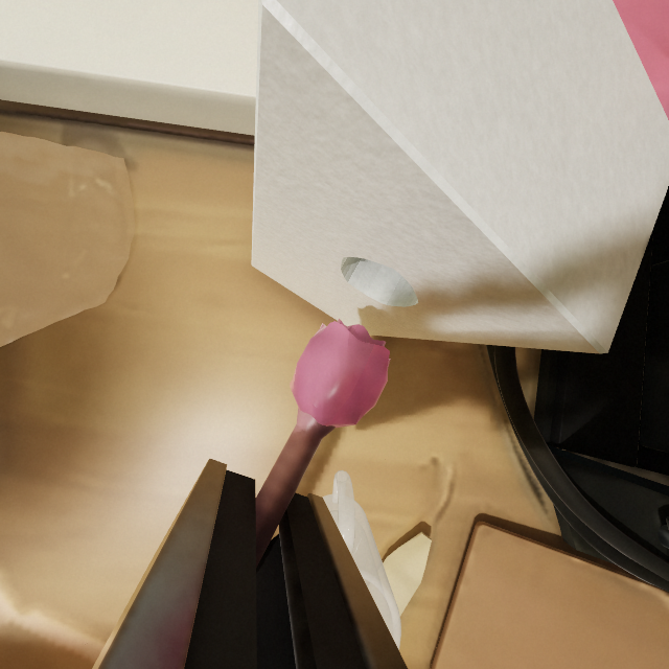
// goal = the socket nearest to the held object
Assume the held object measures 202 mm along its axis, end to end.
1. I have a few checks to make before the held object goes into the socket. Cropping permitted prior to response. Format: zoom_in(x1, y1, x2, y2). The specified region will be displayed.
zoom_in(150, 160, 500, 510)
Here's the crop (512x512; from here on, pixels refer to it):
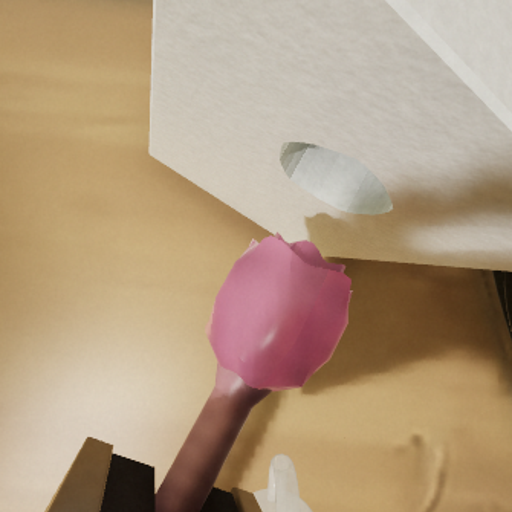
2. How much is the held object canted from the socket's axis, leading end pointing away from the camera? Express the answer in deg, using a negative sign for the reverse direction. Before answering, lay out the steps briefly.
Leading end at (310, 251)
30 mm back along its center line: (221, 420)
If it were straight, that would be at (219, 420)
The difference has a component of 0.7 px further from the camera
At about 2.27 px/mm, that's 0.7 / 2.27 = 0.3 mm
Its back end leans asin(0.3 / 30) = 1° that way, so its leading end points nearer to the camera
=> -1
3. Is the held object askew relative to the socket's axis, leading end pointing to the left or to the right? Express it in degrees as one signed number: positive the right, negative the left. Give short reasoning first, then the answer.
Leading end at (310, 251)
30 mm back along its center line: (221, 420)
If it were straight, that would be at (219, 420)
The difference has a component of 1.3 px to the right
At about 6.54 px/mm, that's 1.3 / 6.54 = 0.2 mm
Its back end leans asin(0.2 / 30) = 0° that way
=> 0
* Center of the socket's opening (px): (332, 182)
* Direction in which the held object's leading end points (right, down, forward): [0.47, -0.87, 0.13]
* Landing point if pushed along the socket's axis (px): (343, 189)
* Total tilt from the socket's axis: 1°
